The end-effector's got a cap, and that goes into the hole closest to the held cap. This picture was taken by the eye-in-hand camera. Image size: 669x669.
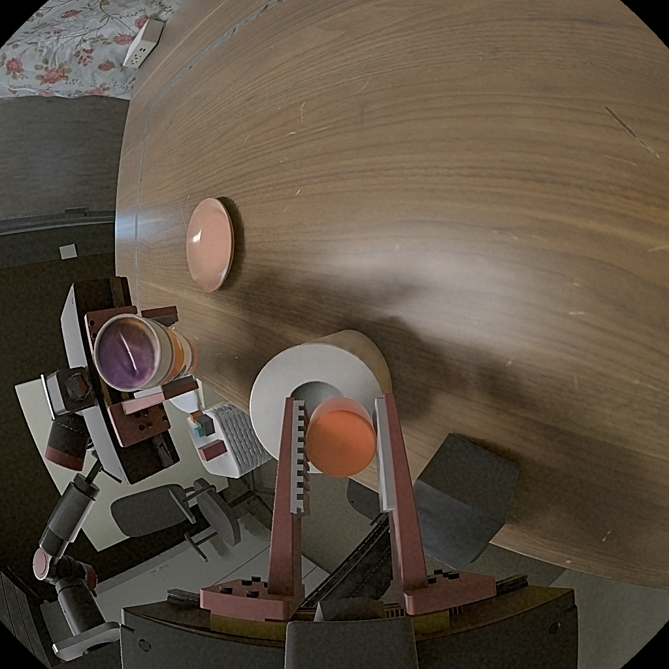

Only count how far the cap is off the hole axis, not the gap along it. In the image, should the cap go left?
Yes
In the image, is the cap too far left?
No
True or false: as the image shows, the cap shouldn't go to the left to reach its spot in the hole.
False
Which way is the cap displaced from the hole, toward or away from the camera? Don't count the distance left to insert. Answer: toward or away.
away
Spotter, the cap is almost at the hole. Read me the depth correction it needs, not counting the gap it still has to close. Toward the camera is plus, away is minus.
+1.2 mm
